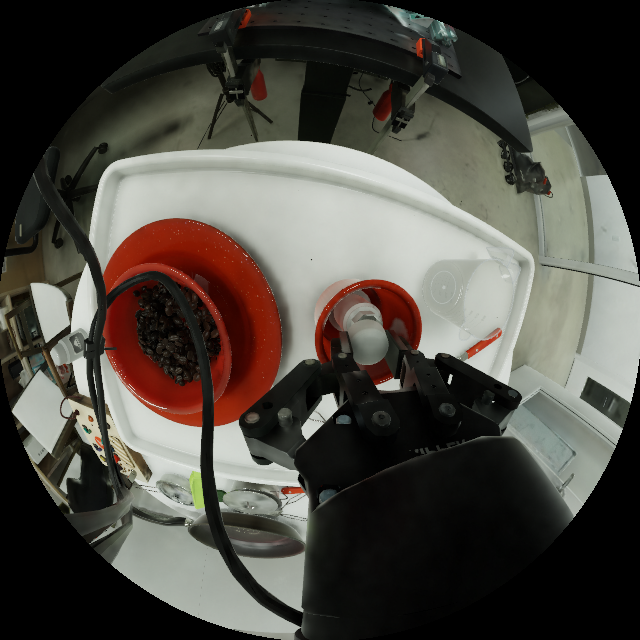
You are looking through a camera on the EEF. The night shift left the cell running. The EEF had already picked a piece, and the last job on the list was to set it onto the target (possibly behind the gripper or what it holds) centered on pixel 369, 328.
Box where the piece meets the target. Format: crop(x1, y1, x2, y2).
crop(320, 300, 420, 400)
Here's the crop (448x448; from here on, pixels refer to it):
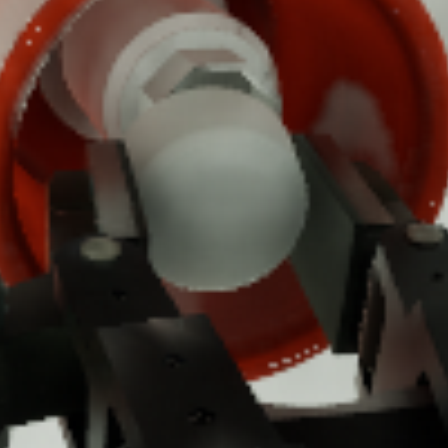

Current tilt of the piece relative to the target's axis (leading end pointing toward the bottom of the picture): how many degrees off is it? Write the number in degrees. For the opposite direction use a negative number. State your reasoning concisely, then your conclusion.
Leading end at (204, 174)
10 mm back along its center line: (214, 201)
If it were straight, that would be at (222, 195)
The difference has a component of 5.9 px toward the bottom of the picture
At about 5.74 px/mm, that's 5.9 / 5.74 = 1.0 mm
Its rear end leans asin(1.0 / 10) = 6° that way, so its leading end points toward the top of the picture
=> -6

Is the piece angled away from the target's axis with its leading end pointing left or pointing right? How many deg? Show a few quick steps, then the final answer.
Leading end at (204, 174)
10 mm back along its center line: (214, 201)
If it were straight, that would be at (222, 195)
The difference has a component of 7.2 px left
At about 5.81 px/mm, that's 7.2 / 5.81 = 1.2 mm
Its rear end leans asin(1.2 / 10) = 7° that way, so its leading end points right
=> 7° right

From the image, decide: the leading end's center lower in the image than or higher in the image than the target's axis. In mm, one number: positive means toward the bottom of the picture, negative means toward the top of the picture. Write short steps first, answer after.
Leading end at (204, 174), target at (221, 128)
Gap along the axis ≈ 14.1 mm
Pushed straight on, it lands at (181, 147)
Its miss has a component of 17.3 px toward the bottom of the picture
Scale that way ≈ 5.15 px/mm
Offset = 17.3 / 5.15 = 3.4 mm
=> 3.4

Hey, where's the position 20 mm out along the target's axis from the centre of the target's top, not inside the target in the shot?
(258, 165)

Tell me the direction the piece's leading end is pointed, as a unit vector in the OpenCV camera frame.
[0.01, -0.37, 0.93]

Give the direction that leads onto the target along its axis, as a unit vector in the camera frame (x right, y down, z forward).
[-0.11, -0.27, 0.96]

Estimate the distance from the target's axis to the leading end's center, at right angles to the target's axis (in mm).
8.3
